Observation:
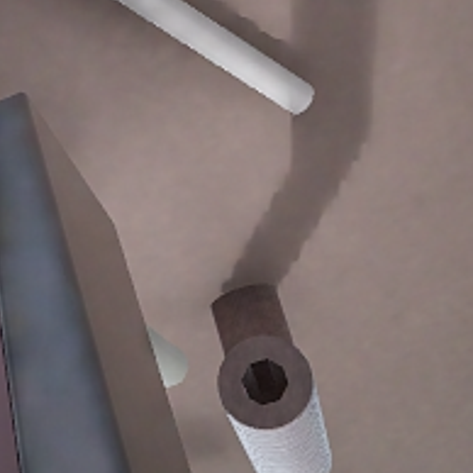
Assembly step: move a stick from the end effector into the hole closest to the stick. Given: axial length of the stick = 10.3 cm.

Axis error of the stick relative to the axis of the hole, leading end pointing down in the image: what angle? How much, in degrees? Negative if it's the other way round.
-2
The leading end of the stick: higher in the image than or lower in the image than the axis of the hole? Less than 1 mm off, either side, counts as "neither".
neither
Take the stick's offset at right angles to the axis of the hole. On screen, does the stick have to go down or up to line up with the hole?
Down
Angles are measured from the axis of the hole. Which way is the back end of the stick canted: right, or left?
It's canted left.
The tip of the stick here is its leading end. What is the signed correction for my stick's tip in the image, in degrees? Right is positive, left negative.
-7°
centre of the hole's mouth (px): (264, 381)
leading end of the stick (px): (169, 366)
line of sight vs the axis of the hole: 13°
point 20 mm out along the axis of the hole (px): (250, 340)
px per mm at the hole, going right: 8.7
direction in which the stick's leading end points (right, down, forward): [0.28, 0.33, 0.90]
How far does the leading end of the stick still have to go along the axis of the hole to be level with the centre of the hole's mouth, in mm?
Unclear from nearly end-on: about 0 to 13 mm. A look from the side would help.
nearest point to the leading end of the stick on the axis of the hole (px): (260, 370)
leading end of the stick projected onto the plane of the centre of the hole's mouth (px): (176, 378)
